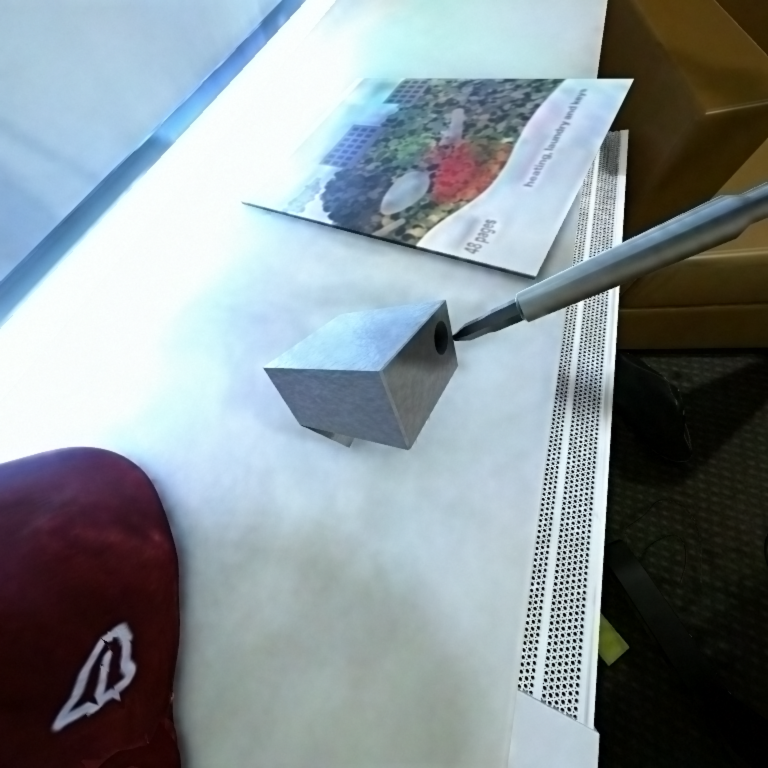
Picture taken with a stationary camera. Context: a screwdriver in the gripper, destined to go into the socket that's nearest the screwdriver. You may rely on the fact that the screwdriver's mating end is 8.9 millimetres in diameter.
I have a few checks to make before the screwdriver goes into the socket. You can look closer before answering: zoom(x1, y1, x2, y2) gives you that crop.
zoom(420, 250, 560, 390)
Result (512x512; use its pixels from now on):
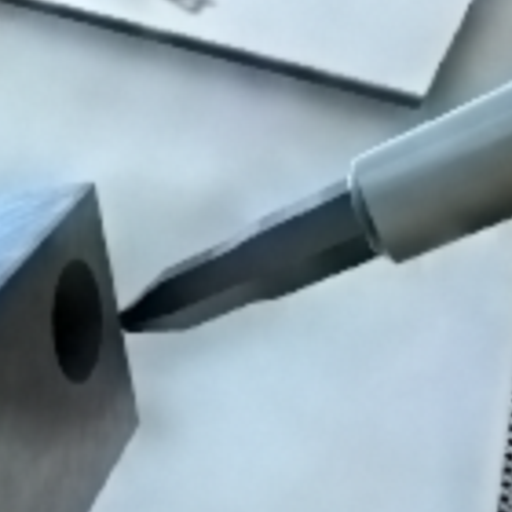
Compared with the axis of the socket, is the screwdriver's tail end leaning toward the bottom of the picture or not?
No
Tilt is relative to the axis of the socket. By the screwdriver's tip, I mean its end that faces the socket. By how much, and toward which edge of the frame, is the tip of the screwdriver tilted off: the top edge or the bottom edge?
20° toward the bottom edge
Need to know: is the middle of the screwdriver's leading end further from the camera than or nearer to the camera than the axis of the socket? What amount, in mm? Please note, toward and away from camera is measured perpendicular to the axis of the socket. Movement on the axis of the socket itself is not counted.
9 mm further
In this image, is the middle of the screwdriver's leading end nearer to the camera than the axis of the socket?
No
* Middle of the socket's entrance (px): [78, 322]
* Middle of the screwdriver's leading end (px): [123, 322]
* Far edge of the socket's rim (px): [102, 321]
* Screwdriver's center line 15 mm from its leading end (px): [289, 249]
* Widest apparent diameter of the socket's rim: 126 px
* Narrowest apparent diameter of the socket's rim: 50 px
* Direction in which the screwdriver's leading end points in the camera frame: [-0.74, 0.29, 0.61]
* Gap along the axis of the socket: 0 mm
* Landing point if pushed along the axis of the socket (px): [119, 322]
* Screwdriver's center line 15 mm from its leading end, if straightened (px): [300, 313]
